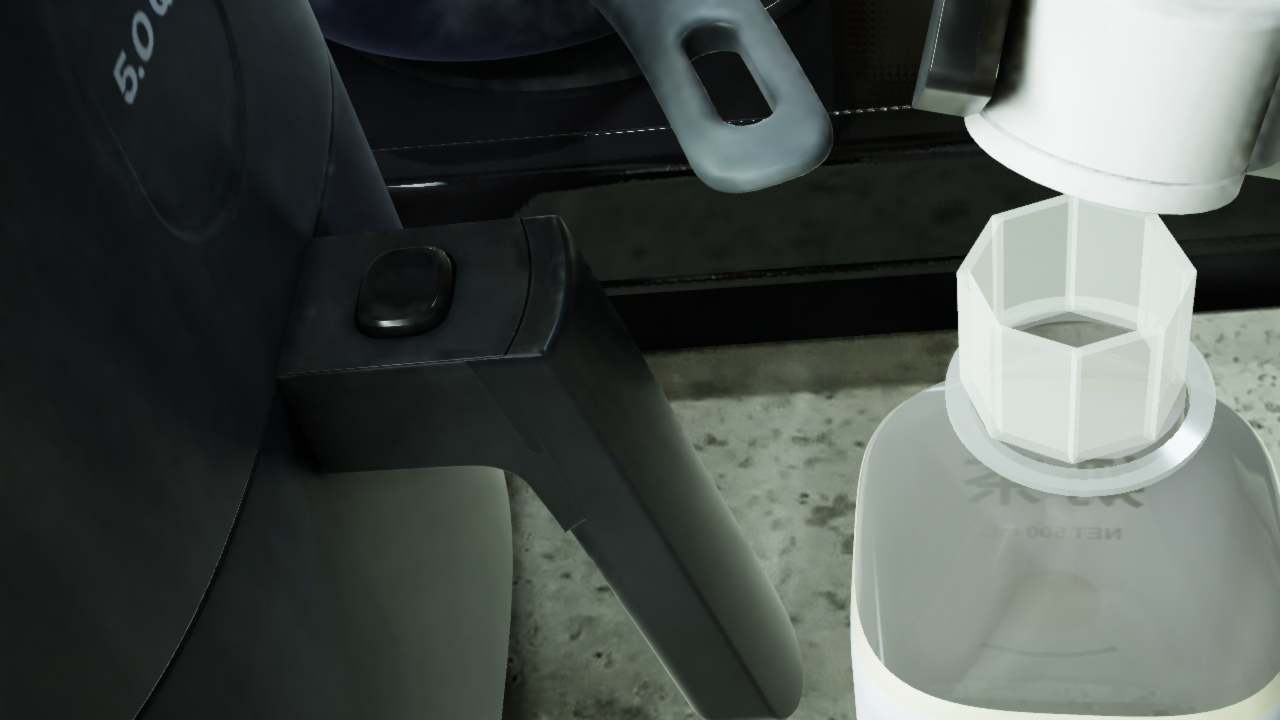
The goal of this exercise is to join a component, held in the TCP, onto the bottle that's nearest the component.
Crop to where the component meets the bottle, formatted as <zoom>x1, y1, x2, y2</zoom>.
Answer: <zoom>670, 0, 1280, 610</zoom>
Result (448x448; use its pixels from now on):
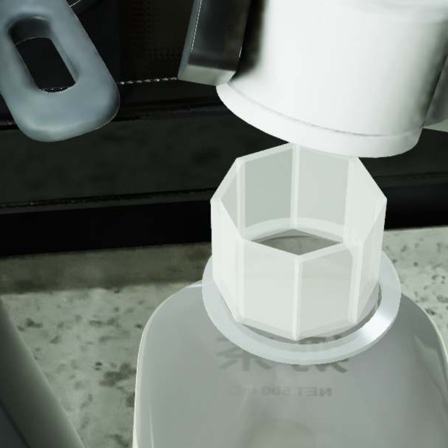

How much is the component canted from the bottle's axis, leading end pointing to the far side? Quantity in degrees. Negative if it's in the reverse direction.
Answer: -18

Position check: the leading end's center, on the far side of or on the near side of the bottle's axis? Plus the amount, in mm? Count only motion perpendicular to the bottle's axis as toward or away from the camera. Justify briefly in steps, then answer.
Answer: Leading end at (315, 111), bottle at (296, 198)
Gap along the axis ≈ 9.8 mm
Pushed straight on, it lands at (313, 158)
Its miss has a component of 40.3 px to the far side
Scale that way ≈ 4.44 px/mm
Offset = 40.3 / 4.44 = 9.1 mm
Final answer: 9.1 mm to the far side
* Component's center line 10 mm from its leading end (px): (334, 51)
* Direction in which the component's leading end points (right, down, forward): [-0.14, 0.84, 0.53]
